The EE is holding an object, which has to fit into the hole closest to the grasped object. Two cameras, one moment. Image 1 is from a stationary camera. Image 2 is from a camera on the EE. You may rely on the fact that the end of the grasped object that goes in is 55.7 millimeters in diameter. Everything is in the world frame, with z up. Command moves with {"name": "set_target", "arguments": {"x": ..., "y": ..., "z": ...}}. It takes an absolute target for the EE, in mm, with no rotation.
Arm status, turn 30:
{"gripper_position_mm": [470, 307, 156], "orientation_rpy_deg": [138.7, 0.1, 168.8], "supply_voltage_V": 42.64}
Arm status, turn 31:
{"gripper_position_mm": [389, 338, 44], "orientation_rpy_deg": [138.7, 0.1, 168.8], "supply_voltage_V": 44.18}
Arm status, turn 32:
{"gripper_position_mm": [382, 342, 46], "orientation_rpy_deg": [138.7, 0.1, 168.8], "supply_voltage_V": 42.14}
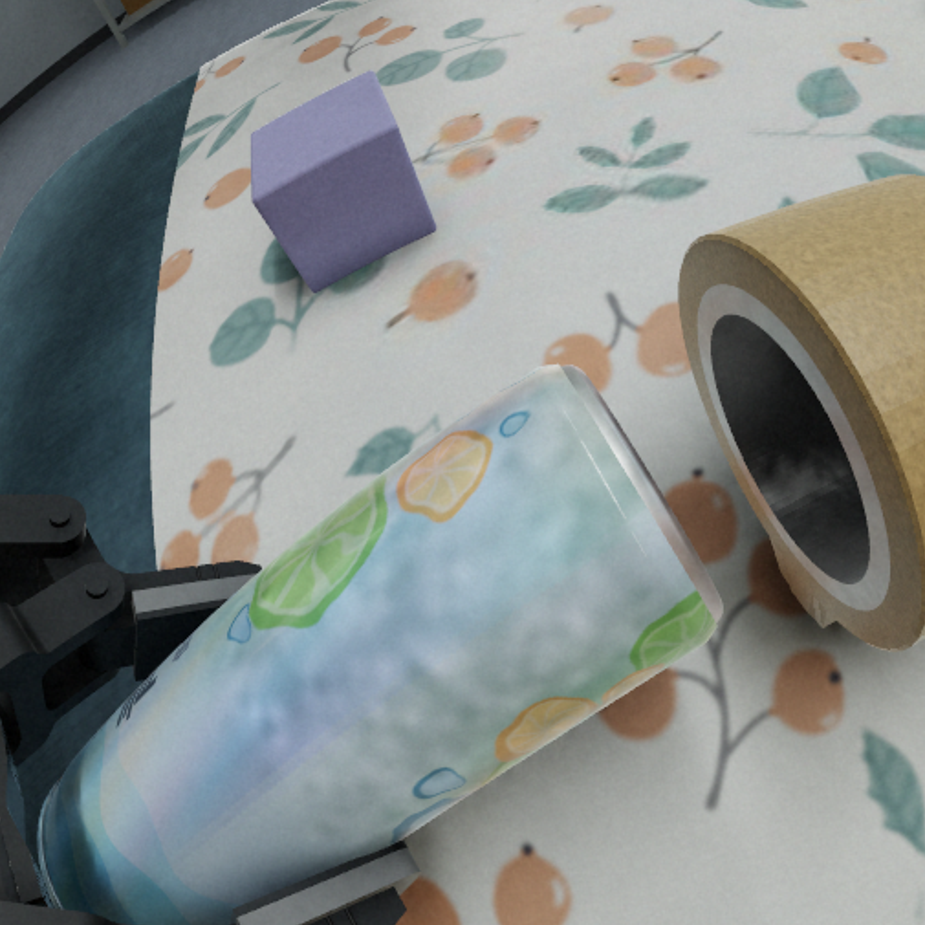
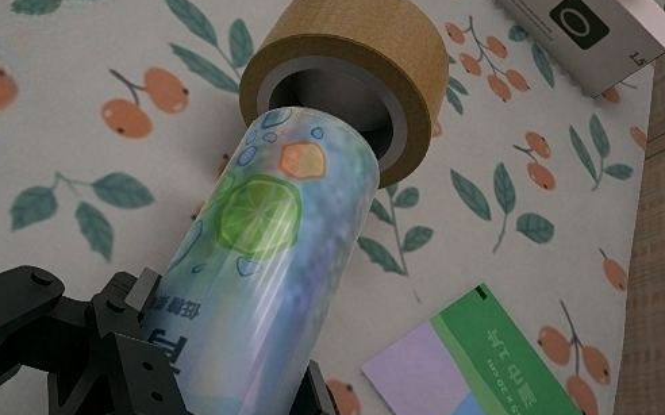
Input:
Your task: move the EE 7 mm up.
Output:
{"name": "set_target", "arguments": {"x": 382, "y": 342, "z": 53}}
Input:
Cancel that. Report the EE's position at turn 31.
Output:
[389, 338, 44]
